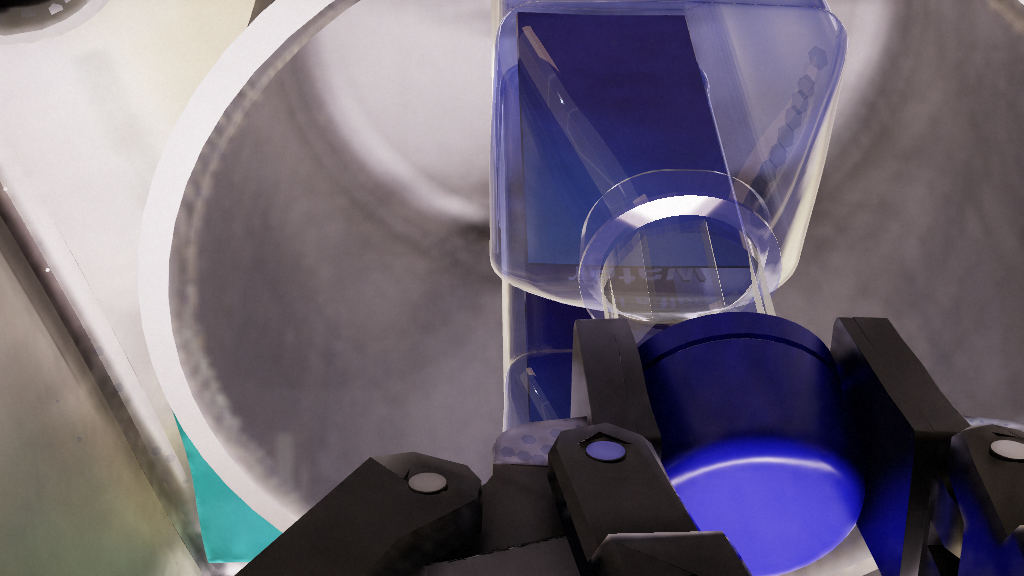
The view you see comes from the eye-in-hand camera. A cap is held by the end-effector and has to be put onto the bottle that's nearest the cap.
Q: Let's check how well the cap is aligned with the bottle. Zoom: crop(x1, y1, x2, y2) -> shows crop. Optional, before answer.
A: crop(590, 170, 930, 510)
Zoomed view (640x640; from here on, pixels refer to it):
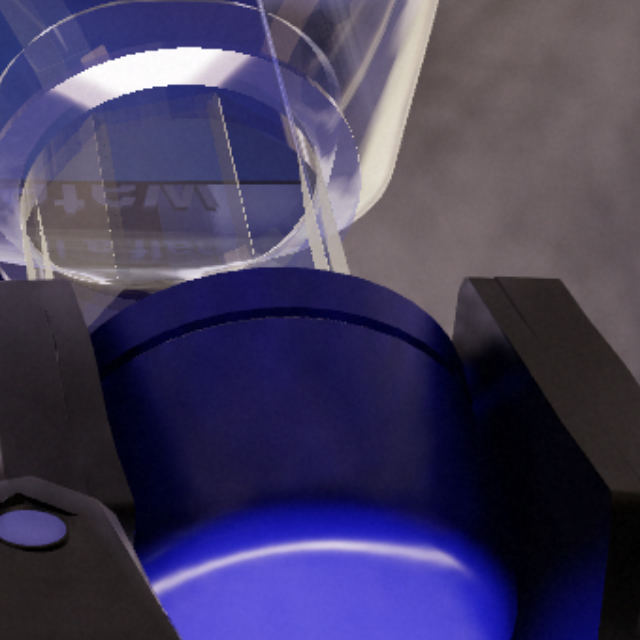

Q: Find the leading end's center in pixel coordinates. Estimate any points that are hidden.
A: x=253, y=418

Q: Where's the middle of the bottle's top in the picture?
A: x=203, y=377

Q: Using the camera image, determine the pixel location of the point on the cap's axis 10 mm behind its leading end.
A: x=271, y=521

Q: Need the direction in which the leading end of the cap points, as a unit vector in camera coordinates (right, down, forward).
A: [-0.01, -0.68, 0.73]

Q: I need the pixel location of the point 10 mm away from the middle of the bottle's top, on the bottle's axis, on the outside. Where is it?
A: x=221, y=472

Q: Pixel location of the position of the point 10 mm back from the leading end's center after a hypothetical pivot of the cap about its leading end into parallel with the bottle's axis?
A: x=274, y=517

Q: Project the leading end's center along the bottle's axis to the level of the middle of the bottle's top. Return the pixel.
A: x=243, y=369

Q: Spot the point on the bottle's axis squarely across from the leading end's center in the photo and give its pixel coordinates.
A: x=212, y=425

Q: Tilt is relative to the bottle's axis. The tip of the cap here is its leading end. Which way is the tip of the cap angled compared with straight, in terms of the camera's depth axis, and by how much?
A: Toward the camera, 2°

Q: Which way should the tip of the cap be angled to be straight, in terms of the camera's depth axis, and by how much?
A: Away from the camera, 2°

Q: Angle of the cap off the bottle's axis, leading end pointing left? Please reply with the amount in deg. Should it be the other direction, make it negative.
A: -1

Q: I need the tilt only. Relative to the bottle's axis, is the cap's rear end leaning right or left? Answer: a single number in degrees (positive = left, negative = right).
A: 1

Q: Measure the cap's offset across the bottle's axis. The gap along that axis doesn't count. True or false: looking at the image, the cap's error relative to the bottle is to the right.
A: True

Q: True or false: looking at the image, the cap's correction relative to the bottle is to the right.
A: False
